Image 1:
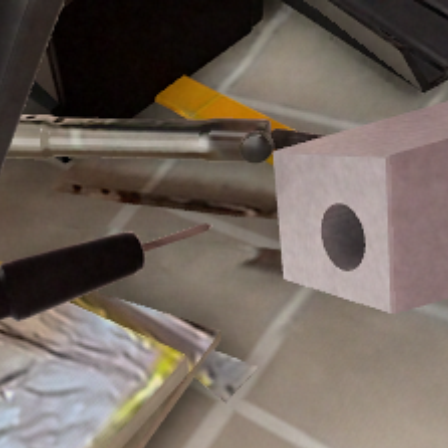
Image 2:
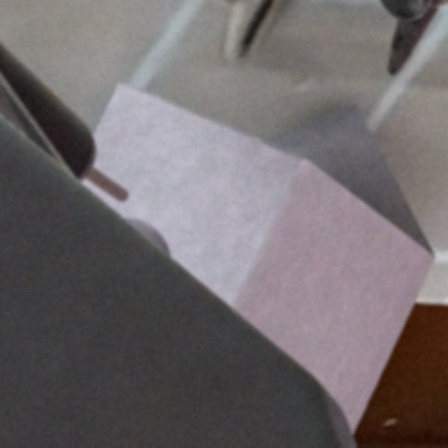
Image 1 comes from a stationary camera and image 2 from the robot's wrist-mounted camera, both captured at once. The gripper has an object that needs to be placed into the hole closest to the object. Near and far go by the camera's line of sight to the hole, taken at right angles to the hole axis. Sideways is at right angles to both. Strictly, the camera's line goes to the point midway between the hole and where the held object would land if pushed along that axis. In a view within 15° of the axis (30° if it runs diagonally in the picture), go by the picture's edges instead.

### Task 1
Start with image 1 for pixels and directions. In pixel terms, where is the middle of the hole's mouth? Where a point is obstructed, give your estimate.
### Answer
[342, 237]
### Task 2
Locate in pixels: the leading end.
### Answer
[213, 224]
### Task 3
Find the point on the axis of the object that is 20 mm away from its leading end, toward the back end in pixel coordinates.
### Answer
[99, 263]
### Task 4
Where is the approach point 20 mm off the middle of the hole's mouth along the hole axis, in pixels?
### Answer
[225, 271]
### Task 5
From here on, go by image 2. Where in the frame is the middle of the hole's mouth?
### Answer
[123, 269]
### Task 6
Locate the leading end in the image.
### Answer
[128, 199]
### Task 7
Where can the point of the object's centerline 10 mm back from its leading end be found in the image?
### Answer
[81, 167]
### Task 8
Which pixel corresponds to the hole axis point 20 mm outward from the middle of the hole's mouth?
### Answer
[39, 228]
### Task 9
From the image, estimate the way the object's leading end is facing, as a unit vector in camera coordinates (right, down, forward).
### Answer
[0.50, 0.37, 0.78]
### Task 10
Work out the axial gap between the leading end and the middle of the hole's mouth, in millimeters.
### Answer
17.9
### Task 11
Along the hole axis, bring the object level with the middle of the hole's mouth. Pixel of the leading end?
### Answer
[198, 239]
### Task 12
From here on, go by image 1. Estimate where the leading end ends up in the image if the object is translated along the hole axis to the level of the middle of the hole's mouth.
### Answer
[315, 195]
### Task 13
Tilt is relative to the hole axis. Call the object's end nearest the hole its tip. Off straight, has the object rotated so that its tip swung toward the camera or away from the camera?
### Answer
Toward the camera
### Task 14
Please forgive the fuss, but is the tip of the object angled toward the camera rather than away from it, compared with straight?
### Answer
Yes
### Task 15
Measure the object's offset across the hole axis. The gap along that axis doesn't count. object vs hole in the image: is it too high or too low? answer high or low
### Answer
high
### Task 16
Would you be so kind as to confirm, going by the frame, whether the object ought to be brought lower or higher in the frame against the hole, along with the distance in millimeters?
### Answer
Lower, 7.9 mm
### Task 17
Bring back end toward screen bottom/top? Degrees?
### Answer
Toward screen top, 3°
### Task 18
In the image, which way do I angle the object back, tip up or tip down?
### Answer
Tip down
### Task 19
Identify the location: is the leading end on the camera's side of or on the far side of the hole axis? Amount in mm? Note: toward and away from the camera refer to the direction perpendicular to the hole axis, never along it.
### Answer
4.4 mm to the far side
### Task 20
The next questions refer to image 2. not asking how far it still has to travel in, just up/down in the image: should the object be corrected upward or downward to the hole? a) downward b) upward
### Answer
a
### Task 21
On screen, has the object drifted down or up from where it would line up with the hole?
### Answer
Up
